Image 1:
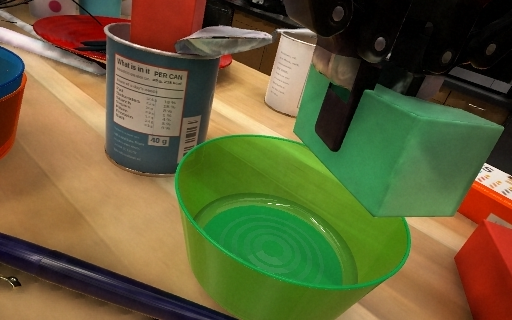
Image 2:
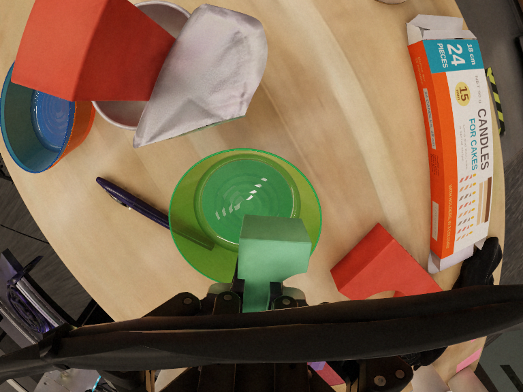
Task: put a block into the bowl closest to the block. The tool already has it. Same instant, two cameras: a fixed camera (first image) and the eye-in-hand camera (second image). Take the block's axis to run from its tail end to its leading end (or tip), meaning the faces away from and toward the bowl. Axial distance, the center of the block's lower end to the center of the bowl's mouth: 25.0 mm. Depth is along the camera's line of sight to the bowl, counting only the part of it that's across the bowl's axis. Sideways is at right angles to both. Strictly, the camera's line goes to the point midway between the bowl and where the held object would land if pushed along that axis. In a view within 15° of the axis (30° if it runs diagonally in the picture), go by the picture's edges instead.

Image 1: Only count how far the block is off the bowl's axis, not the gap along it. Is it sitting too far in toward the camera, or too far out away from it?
Too far in toward the camera
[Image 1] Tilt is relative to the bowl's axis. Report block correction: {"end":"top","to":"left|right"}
{"end":"top","to":"right"}
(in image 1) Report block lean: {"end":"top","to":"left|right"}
{"end":"top","to":"left"}
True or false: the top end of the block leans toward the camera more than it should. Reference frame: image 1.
False
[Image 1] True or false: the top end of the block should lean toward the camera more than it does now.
True
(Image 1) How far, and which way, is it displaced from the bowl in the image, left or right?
24.8 mm right
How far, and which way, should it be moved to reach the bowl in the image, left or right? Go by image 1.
24.8 mm left
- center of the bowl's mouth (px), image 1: [293, 189]
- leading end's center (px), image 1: [359, 167]
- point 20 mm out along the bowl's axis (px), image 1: [305, 156]
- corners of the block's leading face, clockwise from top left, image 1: [291, 132], [351, 137], [454, 217], [373, 219]
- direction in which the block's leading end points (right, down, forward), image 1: [-0.20, 0.88, 0.43]
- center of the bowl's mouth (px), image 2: [243, 227]
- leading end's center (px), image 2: [268, 265]
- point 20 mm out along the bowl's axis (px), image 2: [242, 240]
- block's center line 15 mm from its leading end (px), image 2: [268, 277]
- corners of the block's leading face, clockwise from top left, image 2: [243, 213], [301, 217], [287, 306], [239, 303]
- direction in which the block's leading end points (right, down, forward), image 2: [0.00, -0.27, 0.96]
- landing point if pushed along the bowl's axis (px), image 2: [267, 247]
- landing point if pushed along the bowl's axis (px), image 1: [339, 209]
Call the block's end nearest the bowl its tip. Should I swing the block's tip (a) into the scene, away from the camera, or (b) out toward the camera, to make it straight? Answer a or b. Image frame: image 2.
b
